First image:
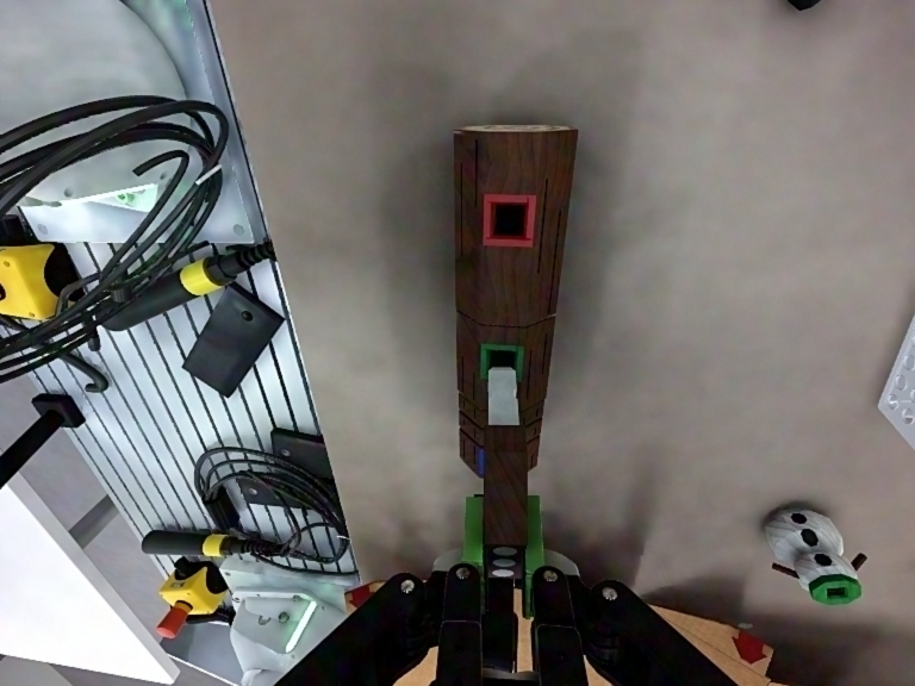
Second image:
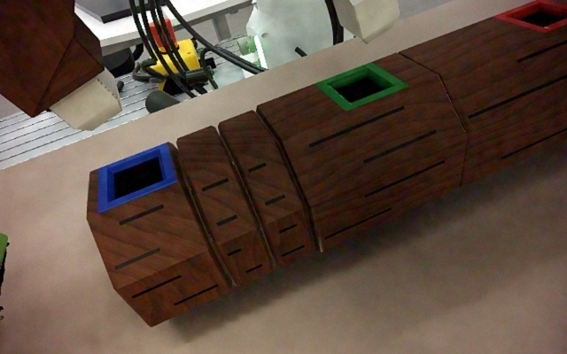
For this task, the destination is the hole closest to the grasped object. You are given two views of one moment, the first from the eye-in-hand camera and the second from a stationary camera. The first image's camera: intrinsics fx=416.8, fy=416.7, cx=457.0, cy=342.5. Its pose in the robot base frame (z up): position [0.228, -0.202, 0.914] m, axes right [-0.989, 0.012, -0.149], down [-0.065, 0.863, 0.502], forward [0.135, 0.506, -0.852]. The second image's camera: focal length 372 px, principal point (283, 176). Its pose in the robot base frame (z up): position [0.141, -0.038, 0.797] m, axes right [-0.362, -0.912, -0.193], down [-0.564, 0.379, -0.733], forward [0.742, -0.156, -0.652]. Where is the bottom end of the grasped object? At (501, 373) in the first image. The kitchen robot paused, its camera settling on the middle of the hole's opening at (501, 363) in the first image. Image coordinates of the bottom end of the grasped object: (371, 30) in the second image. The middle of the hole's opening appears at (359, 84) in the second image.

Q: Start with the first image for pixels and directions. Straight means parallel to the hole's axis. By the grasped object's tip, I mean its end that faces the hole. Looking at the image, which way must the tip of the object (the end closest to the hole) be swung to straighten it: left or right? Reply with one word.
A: right
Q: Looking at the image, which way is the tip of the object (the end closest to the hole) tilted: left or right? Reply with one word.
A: left
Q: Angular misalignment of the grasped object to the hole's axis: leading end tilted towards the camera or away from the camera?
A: towards
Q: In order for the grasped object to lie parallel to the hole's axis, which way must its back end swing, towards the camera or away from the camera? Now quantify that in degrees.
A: towards, 14 degrees
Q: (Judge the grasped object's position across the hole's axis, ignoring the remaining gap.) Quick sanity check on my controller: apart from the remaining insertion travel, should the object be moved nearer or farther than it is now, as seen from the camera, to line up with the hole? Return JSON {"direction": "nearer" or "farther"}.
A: {"direction": "farther"}
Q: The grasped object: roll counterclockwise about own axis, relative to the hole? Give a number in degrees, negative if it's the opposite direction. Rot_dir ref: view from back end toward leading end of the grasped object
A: 1
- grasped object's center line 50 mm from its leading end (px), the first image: (505, 474)
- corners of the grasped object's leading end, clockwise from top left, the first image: (490, 365), (512, 366), (511, 380), (490, 380)
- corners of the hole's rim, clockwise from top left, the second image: (328, 83), (367, 69), (392, 85), (350, 102)
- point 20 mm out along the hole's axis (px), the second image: (354, 19)
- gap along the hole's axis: 15.6 mm
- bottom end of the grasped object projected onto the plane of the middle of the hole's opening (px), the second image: (373, 80)
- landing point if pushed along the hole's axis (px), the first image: (503, 355)
